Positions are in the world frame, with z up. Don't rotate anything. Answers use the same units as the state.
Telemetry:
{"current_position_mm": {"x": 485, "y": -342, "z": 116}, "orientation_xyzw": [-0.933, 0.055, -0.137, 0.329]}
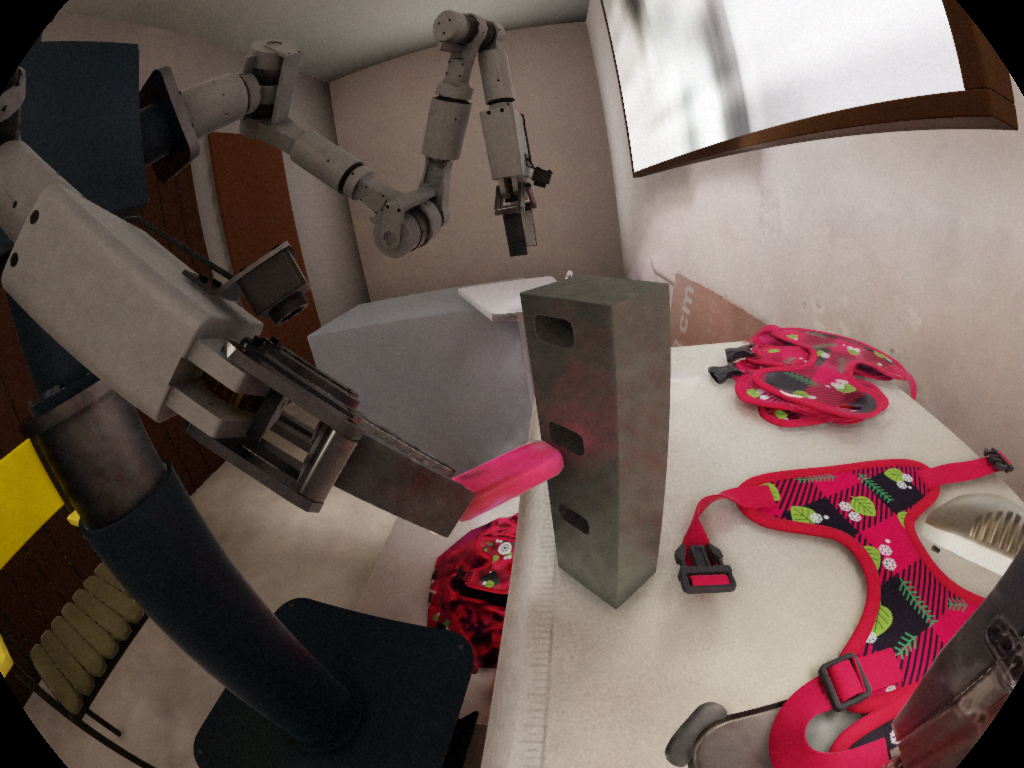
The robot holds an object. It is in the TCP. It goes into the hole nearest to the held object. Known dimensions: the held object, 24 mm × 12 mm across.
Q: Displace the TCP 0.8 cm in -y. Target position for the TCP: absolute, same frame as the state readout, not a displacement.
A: {"x": 485, "y": -350, "z": 116}

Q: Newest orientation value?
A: [-0.933, 0.055, -0.137, 0.329]
